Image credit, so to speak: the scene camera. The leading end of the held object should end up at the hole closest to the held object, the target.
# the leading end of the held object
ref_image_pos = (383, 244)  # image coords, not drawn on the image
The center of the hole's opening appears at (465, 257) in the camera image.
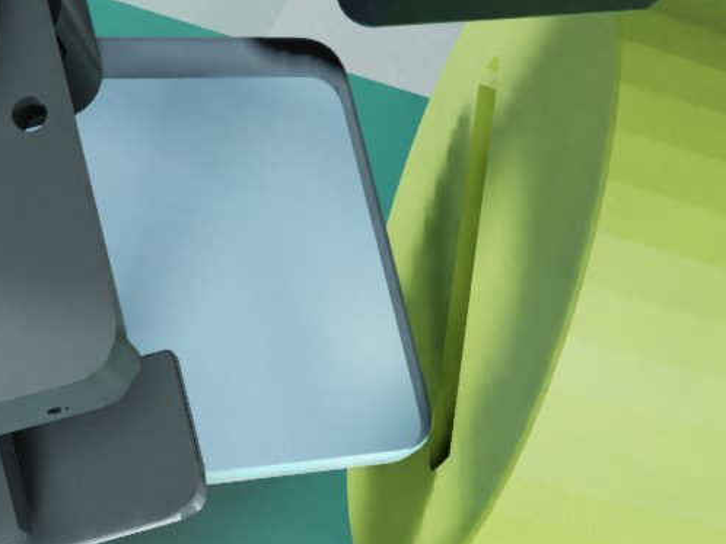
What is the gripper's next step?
Swing the held object's tail end 16.1 deg toward the top of the picture and 17.7 deg further from the camera, pivoting on its leading end. Shift the held object 1.7 mm toward the top of the picture. Then slide it straight in.
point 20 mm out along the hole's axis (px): (358, 227)
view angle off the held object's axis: 59.5 deg
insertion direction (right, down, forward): [0.92, 0.22, 0.31]
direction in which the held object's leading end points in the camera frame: [0.84, -0.12, 0.53]
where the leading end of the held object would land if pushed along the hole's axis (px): (462, 266)
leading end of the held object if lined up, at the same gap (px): (387, 235)
